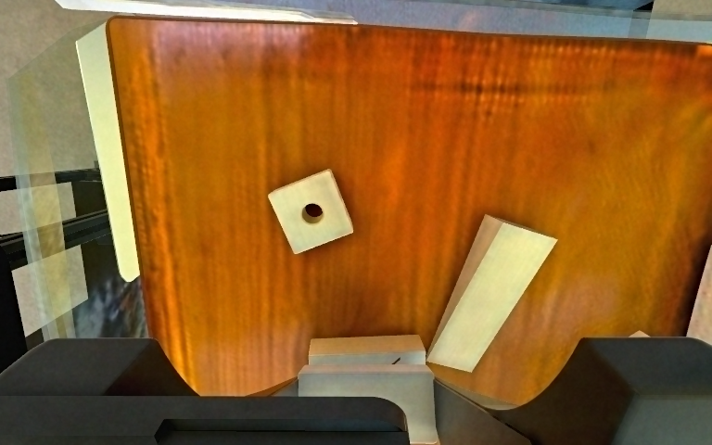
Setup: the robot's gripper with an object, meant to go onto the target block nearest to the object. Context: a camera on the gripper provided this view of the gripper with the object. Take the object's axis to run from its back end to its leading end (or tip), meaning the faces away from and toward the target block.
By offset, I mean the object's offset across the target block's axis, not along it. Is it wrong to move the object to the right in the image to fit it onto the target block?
No

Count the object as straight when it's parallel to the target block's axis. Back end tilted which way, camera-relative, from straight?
Toward the camera.

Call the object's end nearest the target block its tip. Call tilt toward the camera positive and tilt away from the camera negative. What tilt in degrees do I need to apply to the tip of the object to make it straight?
+26°

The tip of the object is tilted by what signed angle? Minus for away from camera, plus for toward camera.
-26°
